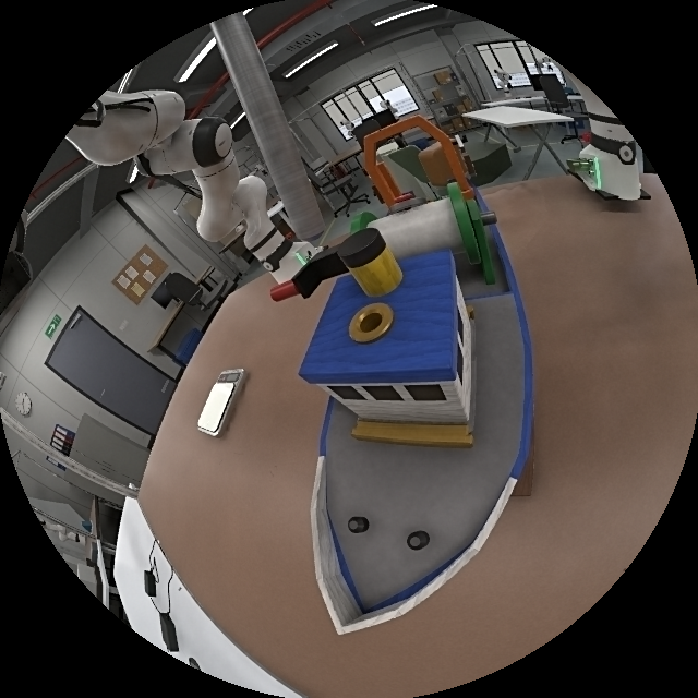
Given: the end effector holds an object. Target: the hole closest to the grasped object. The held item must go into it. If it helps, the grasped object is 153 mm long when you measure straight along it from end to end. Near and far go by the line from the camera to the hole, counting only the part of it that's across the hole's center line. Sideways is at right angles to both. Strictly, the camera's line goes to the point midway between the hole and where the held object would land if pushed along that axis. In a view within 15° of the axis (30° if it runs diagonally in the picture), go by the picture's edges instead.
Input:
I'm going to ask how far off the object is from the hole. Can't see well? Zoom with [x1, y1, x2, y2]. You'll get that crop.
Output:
[240, 110, 480, 350]
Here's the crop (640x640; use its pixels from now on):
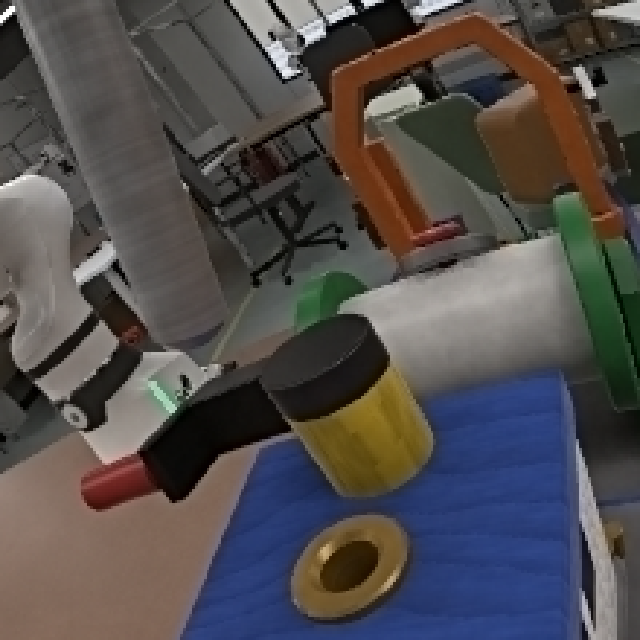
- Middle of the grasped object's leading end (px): x=196, y=340
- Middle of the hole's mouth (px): x=345, y=561
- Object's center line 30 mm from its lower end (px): x=87, y=61
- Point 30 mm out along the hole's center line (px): x=207, y=379
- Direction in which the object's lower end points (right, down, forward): [0.26, 0.64, 0.72]
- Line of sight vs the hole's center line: 51°
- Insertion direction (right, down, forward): [0.51, 0.55, 0.66]
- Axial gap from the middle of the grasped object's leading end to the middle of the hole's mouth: 34.1 mm
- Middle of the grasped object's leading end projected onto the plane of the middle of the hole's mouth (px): x=355, y=553
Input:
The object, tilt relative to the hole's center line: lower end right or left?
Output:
Left
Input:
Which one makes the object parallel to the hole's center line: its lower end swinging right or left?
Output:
Right
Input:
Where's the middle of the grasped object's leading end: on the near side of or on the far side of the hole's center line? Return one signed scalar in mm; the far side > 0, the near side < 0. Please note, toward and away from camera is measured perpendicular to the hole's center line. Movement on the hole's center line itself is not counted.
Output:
0.1
